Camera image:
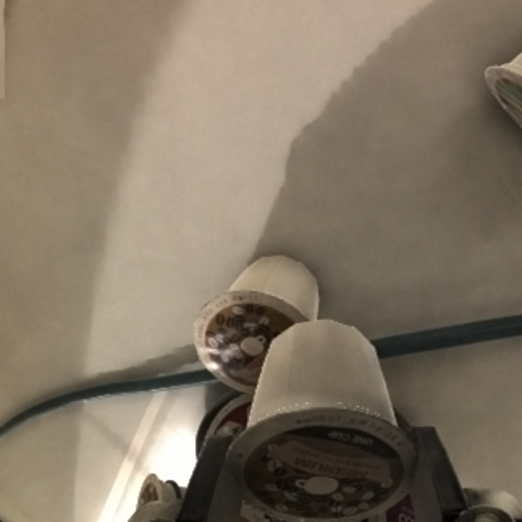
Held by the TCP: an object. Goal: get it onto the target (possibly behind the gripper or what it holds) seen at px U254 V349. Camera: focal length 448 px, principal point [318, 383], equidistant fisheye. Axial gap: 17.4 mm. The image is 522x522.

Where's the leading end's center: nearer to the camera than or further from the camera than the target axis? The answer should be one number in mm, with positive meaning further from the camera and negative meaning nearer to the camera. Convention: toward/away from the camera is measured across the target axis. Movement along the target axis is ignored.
-17

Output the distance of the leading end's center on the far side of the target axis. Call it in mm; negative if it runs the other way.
-17

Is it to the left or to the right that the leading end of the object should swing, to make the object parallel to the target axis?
right

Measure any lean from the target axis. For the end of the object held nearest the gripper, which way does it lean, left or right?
right
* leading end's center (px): [320, 364]
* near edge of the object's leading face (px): [338, 320]
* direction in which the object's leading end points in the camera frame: [-0.01, -0.67, 0.74]
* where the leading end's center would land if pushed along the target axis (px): [327, 334]
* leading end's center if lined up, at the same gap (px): [242, 379]
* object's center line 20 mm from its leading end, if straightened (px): [311, 406]
